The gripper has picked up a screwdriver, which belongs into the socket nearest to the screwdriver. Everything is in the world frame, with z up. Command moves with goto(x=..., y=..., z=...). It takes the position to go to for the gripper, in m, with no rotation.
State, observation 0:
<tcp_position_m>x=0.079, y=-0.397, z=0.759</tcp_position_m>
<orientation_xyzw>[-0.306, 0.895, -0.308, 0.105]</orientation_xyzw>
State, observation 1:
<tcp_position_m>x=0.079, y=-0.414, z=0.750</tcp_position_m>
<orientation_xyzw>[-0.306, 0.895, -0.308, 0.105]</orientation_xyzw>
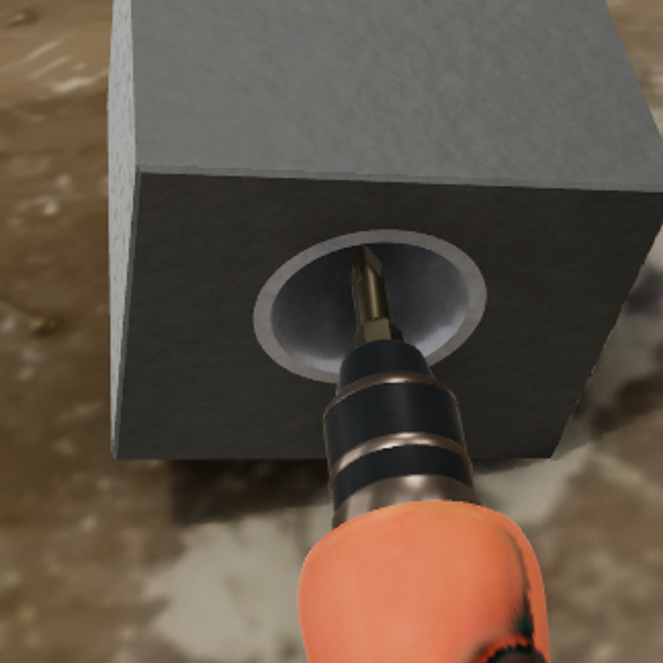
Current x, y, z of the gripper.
x=0.079, y=-0.414, z=0.750
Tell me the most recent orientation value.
[-0.306, 0.895, -0.308, 0.105]
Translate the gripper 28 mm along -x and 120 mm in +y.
goto(x=0.051, y=-0.294, z=0.750)
